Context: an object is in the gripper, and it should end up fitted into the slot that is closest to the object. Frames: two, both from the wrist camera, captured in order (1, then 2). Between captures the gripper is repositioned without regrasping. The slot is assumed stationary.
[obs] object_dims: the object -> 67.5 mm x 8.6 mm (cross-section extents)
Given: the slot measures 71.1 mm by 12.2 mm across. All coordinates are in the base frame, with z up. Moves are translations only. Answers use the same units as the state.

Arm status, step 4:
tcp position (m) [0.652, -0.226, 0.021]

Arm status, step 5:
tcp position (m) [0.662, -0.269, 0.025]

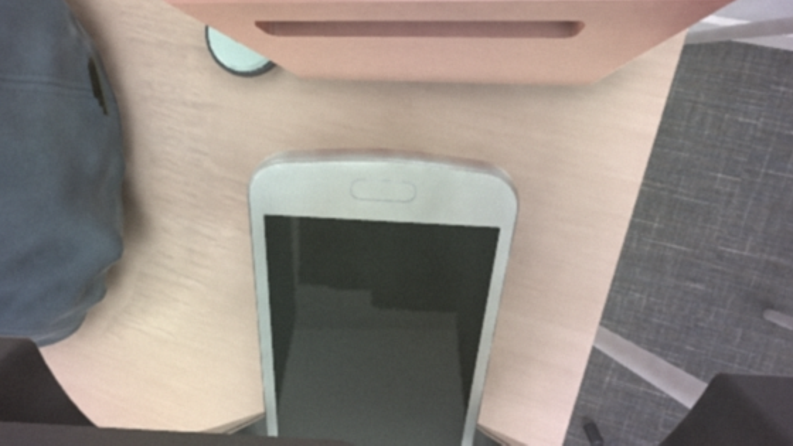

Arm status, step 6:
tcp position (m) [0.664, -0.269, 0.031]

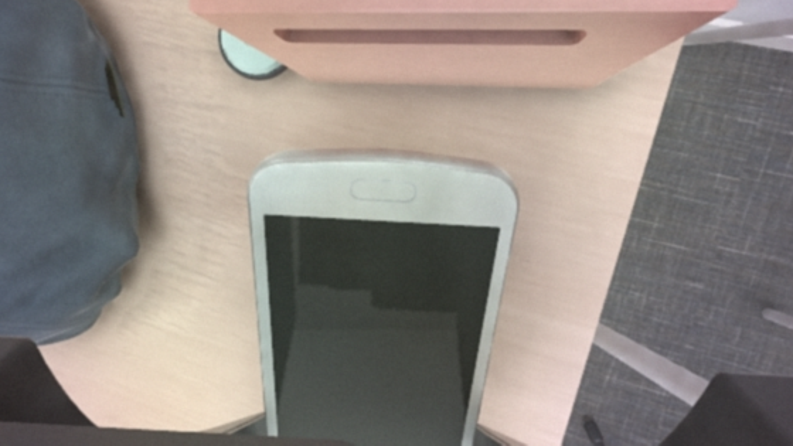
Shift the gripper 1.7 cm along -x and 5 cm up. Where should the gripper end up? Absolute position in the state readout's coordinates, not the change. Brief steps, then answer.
Now at [0.664, -0.269, 0.031]
Move by [-0.017, 0.000, 0.050]
x: 0.664 - 0.017 = 0.647
y: -0.269 + 0.000 = -0.269
z: 0.031 + 0.050 = 0.081
=> [0.647, -0.269, 0.081]
